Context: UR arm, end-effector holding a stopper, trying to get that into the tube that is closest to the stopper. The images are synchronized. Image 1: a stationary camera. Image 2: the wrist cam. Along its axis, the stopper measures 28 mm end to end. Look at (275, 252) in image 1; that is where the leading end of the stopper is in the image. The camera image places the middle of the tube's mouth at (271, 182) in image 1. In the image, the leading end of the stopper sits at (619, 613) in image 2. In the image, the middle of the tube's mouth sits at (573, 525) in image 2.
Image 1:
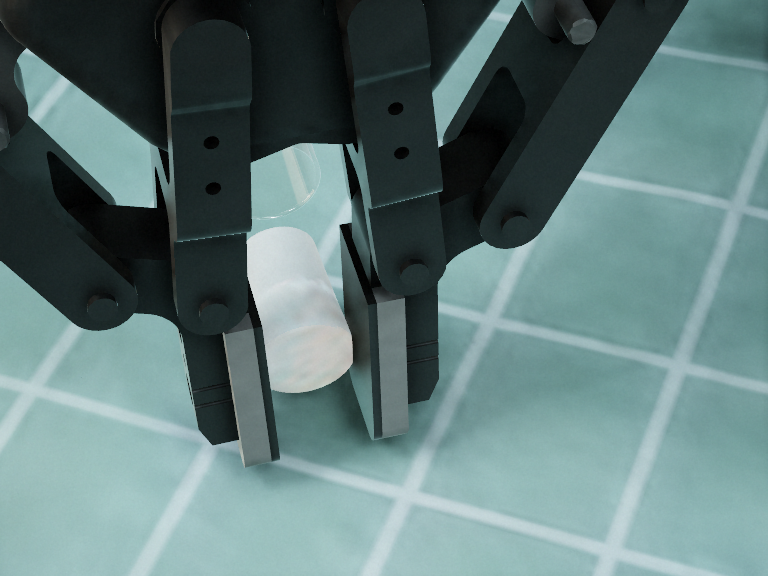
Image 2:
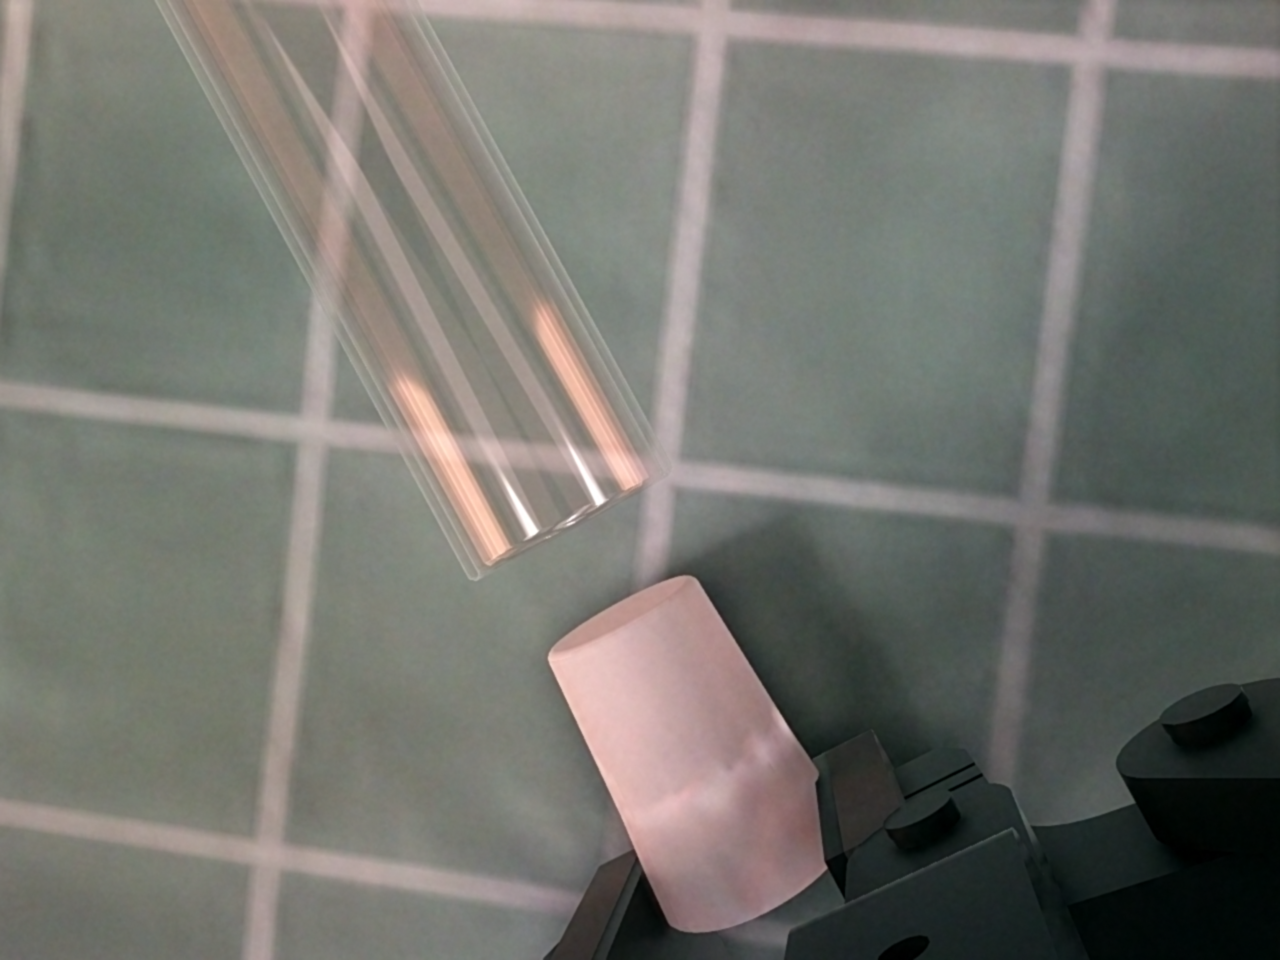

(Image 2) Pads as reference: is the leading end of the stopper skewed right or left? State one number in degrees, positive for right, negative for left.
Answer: 0
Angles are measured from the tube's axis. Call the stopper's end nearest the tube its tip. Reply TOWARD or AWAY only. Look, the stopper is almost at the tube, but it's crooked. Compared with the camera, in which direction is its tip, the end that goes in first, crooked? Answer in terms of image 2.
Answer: TOWARD
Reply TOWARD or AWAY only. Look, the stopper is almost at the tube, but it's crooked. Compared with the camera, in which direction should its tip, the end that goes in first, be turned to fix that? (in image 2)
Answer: AWAY
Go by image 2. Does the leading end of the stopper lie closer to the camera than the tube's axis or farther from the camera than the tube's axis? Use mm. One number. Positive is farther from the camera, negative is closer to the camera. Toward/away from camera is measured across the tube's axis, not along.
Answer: +10.4
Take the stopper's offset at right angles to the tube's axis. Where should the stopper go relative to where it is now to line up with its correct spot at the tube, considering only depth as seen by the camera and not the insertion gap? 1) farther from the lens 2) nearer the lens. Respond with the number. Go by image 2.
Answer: 2
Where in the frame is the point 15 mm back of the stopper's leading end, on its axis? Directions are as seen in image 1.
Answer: (291, 309)
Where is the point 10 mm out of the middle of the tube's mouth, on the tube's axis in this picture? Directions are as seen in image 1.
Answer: (282, 215)
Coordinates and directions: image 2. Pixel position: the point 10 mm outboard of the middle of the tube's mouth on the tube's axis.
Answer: (629, 628)
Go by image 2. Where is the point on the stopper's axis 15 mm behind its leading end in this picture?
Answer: (694, 751)
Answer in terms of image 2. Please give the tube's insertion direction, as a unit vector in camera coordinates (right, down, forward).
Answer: [-0.48, -0.88, 0.02]
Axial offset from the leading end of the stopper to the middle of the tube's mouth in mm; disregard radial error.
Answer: 9.1 mm
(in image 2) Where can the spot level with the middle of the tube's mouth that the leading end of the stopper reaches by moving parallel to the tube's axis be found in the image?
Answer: (572, 527)
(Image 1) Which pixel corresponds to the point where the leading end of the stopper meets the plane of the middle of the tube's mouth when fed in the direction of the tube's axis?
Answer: (265, 222)
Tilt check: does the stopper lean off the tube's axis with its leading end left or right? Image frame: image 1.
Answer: right
